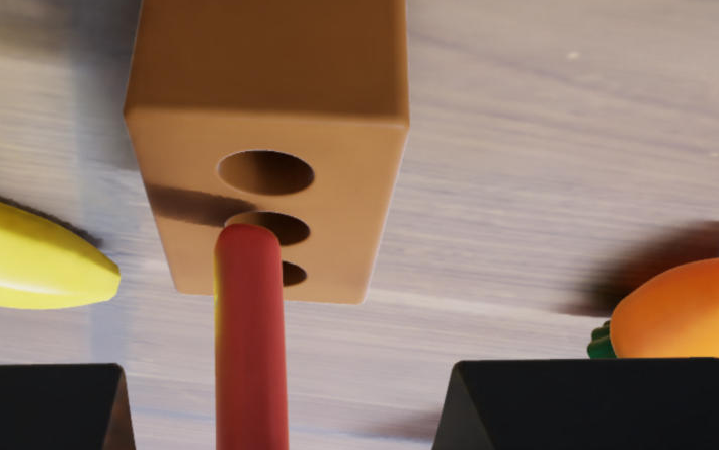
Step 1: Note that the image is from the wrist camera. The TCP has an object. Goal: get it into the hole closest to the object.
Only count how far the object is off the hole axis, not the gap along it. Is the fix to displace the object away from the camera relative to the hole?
Yes
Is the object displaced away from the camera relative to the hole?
No
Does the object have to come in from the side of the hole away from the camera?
No
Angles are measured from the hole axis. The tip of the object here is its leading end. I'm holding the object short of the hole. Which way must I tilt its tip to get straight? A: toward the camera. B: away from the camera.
A
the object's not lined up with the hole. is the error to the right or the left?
to the left
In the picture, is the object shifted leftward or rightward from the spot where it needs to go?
It's shifted leftward.
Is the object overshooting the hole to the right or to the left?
left
